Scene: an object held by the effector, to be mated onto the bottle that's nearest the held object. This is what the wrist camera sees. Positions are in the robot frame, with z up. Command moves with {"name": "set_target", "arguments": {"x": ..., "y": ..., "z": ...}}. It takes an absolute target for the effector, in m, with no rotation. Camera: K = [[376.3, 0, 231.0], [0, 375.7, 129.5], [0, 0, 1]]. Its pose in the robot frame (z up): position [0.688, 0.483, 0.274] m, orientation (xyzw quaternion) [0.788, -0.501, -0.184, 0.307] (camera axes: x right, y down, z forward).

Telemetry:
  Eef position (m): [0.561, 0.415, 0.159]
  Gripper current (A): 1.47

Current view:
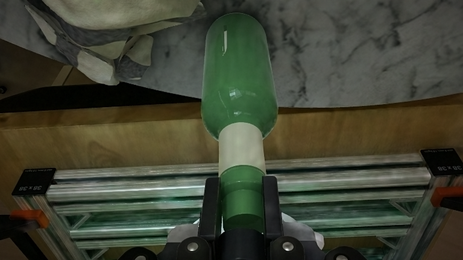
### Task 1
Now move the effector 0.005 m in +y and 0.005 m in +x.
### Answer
{"name": "set_target", "arguments": {"x": 0.566, "y": 0.420, "z": 0.159}}
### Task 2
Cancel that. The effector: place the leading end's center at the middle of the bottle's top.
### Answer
{"name": "set_target", "arguments": {"x": 0.562, "y": 0.414, "z": 0.151}}
